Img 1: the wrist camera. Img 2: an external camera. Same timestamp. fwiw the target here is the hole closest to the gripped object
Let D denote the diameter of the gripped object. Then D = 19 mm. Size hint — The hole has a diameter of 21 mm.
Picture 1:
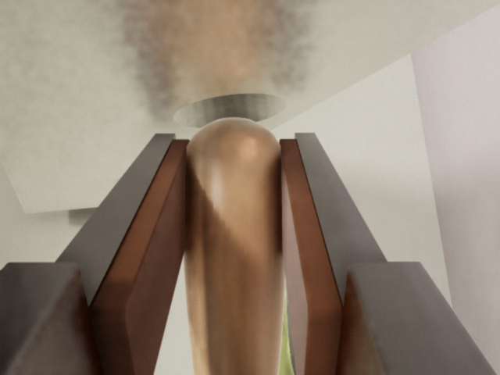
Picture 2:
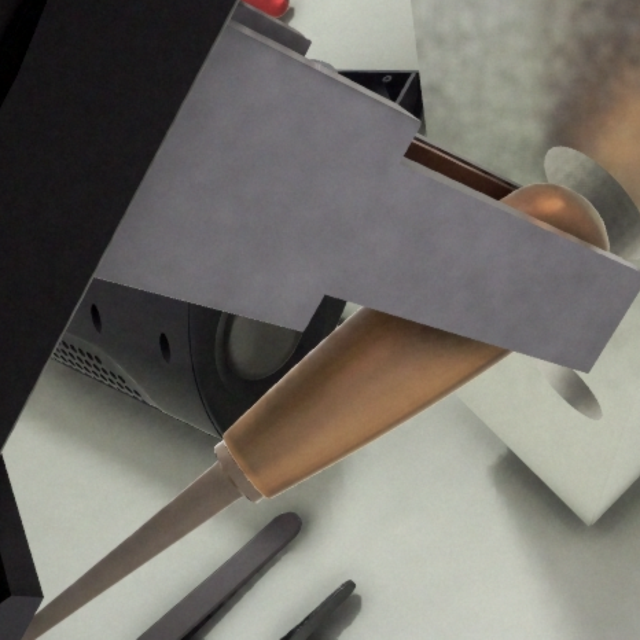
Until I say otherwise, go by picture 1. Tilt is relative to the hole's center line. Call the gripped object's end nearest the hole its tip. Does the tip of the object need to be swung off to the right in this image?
No.
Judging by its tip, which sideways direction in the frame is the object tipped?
Right
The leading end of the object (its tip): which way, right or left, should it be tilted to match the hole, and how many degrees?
Left, 7°
